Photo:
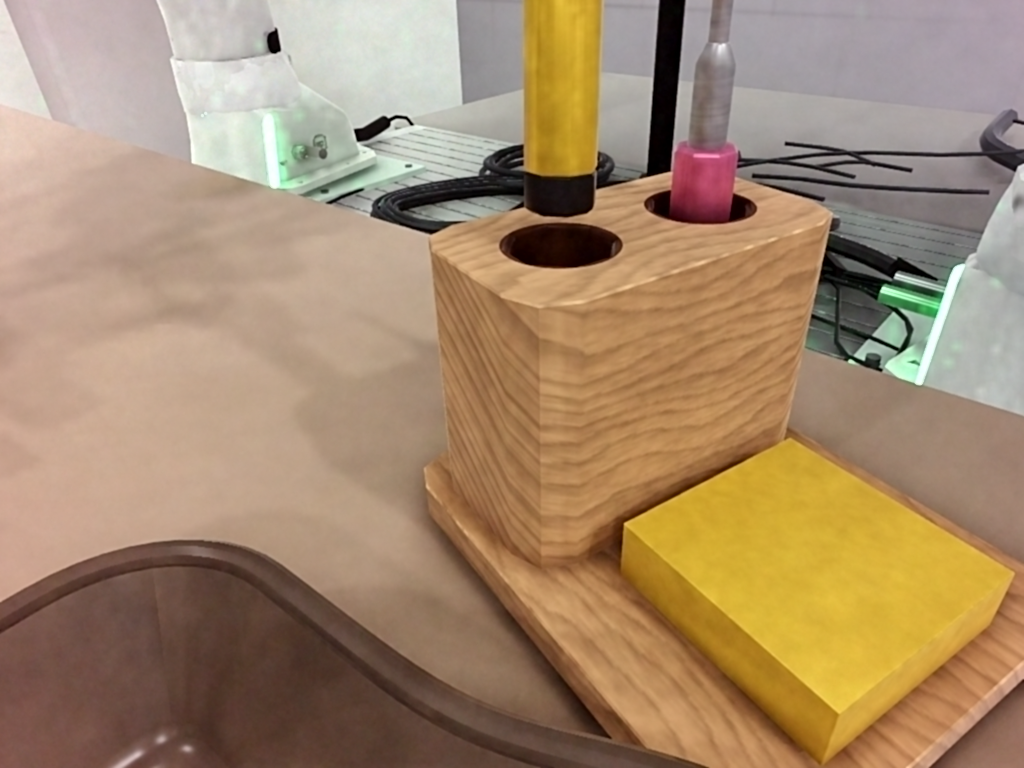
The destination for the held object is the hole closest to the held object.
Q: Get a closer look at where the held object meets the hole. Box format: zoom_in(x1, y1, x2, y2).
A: zoom_in(410, 0, 800, 390)
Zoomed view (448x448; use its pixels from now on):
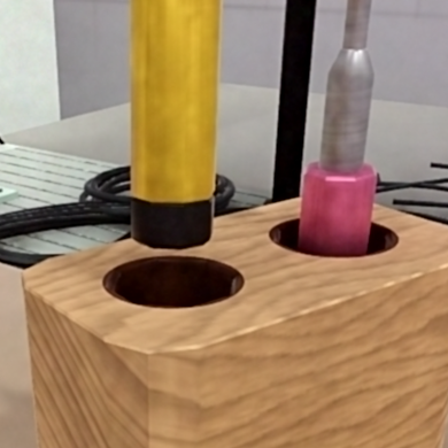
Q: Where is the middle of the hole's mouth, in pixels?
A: [173, 280]
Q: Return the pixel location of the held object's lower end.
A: [172, 240]
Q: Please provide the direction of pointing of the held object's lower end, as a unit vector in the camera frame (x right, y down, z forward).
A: [0.01, 0.88, 0.47]
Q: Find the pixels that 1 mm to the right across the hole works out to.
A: 5.8
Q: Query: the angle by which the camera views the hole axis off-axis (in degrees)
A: 68°
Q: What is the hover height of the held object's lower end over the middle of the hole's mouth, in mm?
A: 7.0 mm
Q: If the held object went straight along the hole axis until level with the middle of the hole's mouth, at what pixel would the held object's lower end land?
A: [171, 280]
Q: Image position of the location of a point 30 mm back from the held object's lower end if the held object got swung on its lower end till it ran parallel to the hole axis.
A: [173, 44]
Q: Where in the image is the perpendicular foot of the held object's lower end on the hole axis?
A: [173, 240]
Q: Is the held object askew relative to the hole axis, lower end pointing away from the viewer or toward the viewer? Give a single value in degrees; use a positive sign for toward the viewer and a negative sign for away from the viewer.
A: +5
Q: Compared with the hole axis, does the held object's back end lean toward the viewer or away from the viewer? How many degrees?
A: Away, 5°
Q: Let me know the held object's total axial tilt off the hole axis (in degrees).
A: 5°
